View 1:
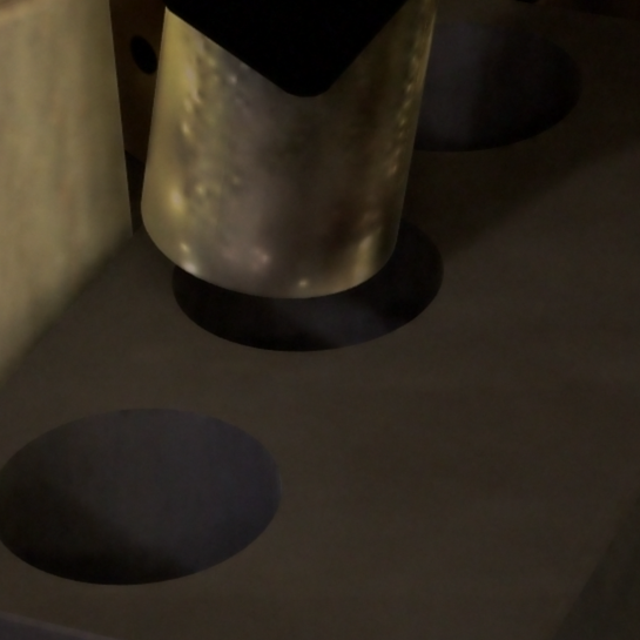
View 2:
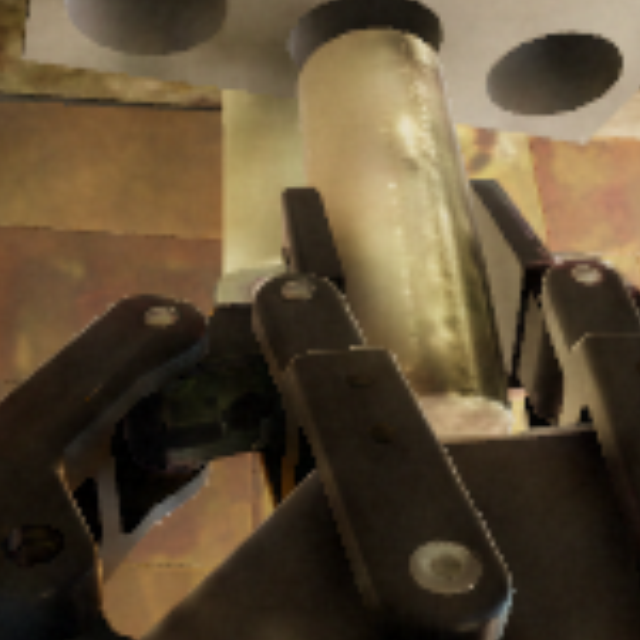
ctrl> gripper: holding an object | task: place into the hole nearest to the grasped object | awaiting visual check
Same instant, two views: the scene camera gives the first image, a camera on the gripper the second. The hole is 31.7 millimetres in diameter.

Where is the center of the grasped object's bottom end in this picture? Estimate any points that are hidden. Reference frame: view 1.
[268, 224]
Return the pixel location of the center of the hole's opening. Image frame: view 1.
[307, 274]
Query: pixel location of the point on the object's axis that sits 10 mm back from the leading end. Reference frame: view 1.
[279, 153]
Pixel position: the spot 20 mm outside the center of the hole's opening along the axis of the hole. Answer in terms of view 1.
[298, 126]
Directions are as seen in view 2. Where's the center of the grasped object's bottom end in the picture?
[369, 82]
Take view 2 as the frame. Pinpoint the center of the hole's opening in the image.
[366, 42]
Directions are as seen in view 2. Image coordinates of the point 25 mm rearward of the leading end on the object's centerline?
[385, 175]
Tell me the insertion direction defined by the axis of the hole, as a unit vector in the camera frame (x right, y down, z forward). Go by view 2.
[0.03, -0.84, 0.54]
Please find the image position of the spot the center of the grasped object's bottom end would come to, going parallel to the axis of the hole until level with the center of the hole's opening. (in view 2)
[366, 54]
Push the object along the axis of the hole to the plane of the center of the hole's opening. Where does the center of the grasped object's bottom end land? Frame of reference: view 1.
[272, 275]
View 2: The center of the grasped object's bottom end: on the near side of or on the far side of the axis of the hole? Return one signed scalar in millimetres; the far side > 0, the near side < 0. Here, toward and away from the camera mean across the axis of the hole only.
+4.1
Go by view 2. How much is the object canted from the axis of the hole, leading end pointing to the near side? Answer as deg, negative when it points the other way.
-10
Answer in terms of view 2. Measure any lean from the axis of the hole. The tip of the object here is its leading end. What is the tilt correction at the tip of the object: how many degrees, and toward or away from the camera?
10° toward the camera
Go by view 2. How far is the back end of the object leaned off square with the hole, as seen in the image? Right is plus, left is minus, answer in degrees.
3°
